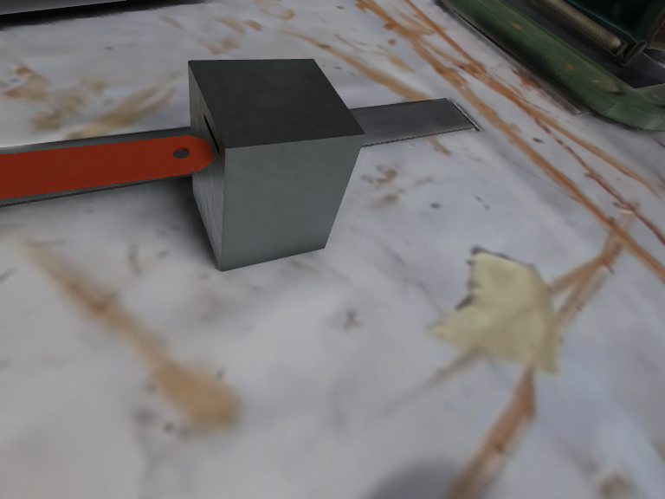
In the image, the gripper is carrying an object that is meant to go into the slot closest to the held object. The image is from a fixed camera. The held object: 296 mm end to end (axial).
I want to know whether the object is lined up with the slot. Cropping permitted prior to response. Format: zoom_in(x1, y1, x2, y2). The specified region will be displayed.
zoom_in(10, 0, 290, 280)
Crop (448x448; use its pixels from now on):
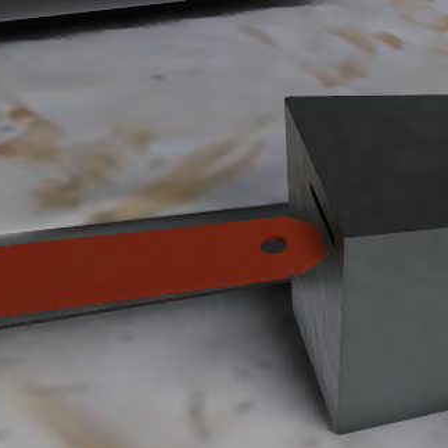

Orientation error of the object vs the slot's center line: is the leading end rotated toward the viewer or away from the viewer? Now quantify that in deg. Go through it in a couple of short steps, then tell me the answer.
If it were straight, the object would be seen about 79° from end-on
It's seen about 83° from end-on
Its back end leans 83 - 79 = 4° away from the viewer, so its leading end points toward the viewer
So: 4° toward

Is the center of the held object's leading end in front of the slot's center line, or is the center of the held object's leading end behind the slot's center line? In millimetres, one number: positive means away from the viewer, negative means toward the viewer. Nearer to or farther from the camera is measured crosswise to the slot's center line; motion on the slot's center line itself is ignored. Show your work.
Leading end at x=321, y=240, slot at x=322, y=213
Gap along the axis ≈ 1.6 mm
Pushed straight in, it lands at x=331, y=239
Its miss has a component of 5.2 px toward the viewer
Scale that way ≈ 1.39 px/mm
Offset = 5.2 / 1.39 = 3.7 mm
So: -3.7

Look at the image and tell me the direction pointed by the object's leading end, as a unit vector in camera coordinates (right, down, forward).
[0.92, -0.20, 0.34]

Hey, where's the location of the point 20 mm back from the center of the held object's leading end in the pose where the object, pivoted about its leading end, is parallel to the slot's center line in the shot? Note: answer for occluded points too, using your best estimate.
x=178, y=255
